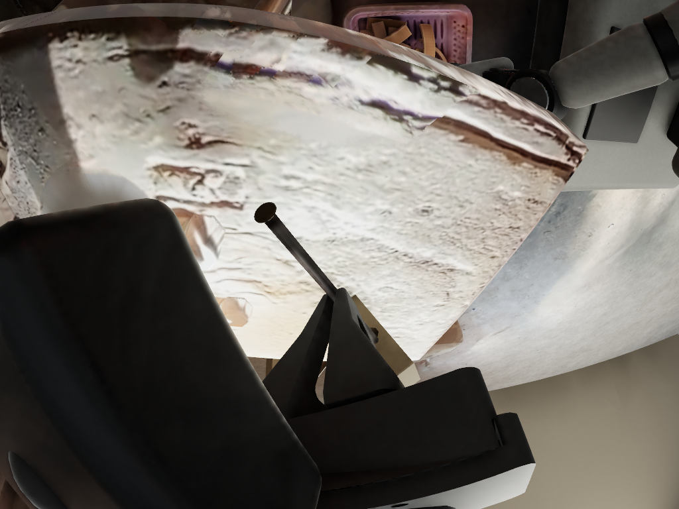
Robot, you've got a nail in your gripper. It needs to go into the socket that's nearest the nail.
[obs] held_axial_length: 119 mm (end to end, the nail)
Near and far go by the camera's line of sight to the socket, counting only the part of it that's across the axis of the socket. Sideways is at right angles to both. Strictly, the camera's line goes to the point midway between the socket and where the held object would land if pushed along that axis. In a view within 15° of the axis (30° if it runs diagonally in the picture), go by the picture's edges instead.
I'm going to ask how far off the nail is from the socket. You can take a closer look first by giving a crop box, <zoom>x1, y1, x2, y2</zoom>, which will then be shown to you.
<zoom>330, 310, 430, 410</zoom>
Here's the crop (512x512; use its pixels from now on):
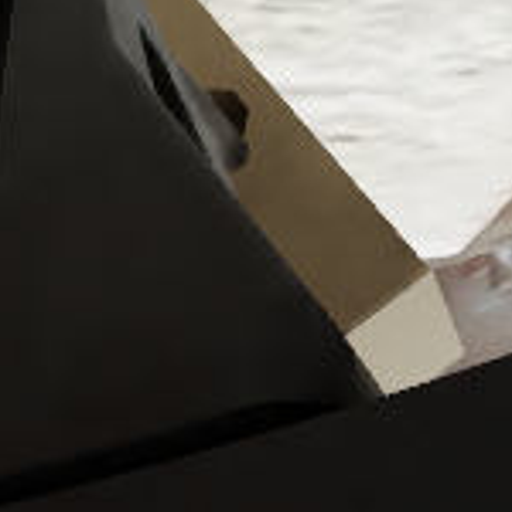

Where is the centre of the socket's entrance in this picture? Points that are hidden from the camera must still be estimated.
(213, 119)

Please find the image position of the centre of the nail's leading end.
(229, 155)

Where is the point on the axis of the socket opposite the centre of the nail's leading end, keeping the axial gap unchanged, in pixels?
(205, 105)

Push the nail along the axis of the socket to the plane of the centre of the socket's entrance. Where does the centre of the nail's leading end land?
(238, 169)

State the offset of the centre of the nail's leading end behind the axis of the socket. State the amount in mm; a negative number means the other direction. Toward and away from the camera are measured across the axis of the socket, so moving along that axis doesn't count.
-7.6

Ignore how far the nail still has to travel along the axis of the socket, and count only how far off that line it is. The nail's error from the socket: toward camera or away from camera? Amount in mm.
Toward camera, 7.6 mm.

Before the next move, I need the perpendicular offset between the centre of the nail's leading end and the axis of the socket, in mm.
7.6 mm
